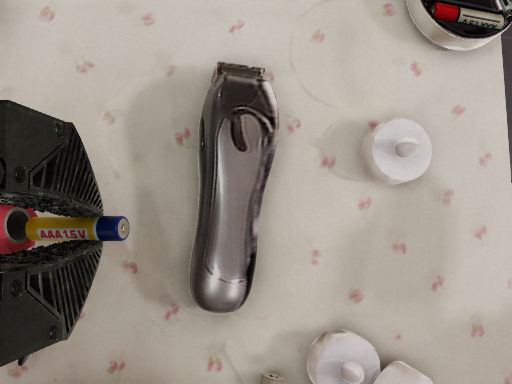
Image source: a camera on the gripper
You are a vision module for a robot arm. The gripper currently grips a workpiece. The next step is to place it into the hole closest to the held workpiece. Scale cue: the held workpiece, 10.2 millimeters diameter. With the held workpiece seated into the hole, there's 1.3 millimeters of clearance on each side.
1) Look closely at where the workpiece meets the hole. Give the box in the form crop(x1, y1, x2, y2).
crop(0, 190, 120, 310)
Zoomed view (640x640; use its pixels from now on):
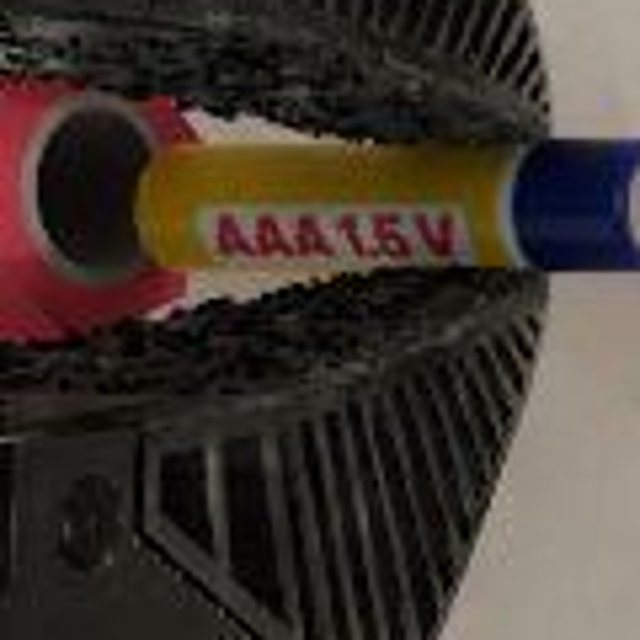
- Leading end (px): (175, 207)
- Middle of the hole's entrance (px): (98, 189)
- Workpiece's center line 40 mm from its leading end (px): (617, 205)
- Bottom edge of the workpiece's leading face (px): (176, 271)
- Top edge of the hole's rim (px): (93, 108)
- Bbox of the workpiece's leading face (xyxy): [128, 143, 221, 272]
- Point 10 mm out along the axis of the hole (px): (204, 180)
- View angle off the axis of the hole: 47°
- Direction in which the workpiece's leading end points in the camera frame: [-0.96, 0.03, 0.29]
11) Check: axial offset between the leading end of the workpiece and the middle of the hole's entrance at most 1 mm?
No
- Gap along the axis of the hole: 4 mm
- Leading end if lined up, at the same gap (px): (140, 186)
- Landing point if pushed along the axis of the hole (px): (135, 210)
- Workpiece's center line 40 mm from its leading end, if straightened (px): (617, 173)
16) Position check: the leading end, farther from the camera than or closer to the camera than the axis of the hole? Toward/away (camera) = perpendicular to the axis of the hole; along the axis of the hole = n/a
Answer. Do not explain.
Farther
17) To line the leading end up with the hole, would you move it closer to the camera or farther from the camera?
Closer
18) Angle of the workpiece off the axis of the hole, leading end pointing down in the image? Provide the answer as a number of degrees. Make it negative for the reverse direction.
-3
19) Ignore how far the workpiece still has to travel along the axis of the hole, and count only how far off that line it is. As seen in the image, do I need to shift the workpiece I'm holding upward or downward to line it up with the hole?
upward
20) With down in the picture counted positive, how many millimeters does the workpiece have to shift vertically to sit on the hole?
-2 mm
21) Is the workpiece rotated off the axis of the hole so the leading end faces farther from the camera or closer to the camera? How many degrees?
0°
